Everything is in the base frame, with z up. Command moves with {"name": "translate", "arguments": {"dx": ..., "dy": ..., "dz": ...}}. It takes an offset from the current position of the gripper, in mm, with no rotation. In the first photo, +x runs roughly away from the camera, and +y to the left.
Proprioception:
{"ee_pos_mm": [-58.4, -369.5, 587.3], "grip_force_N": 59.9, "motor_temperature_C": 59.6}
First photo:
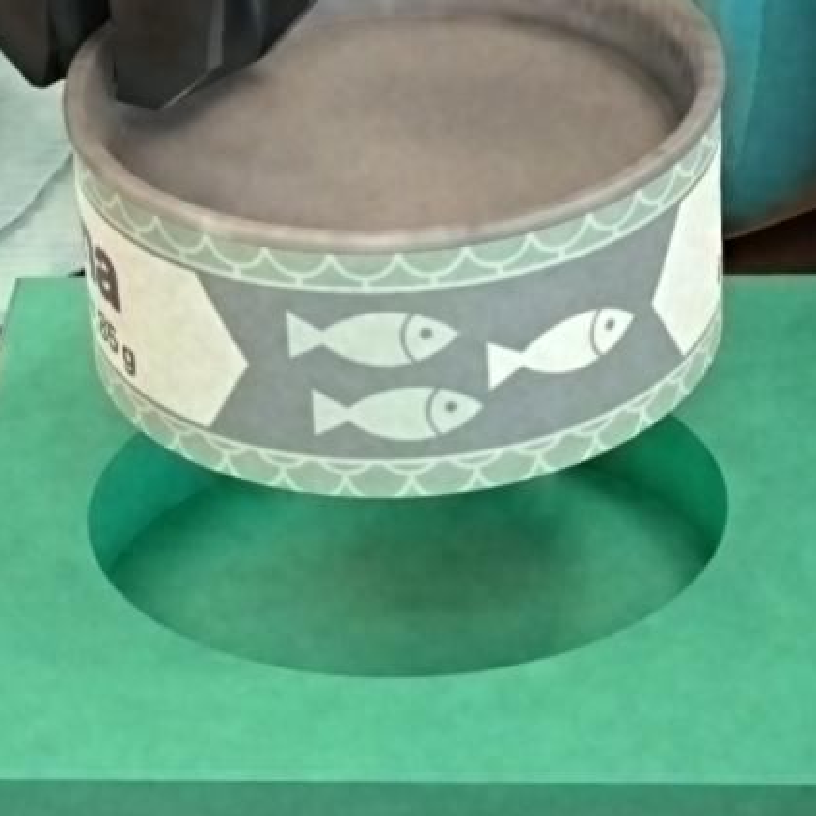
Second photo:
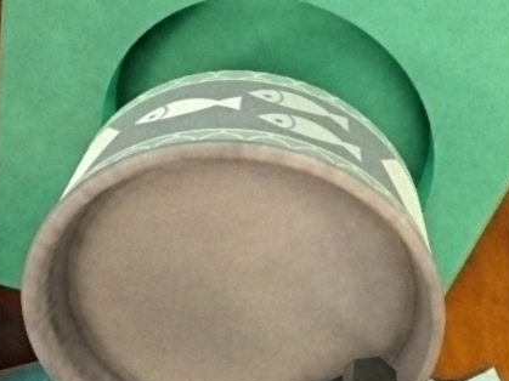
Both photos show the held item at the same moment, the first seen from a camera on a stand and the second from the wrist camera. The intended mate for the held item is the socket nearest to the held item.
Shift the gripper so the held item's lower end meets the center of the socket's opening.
{"name": "translate", "arguments": {"dx": -6.2, "dy": 0.3, "dz": -18.0}}
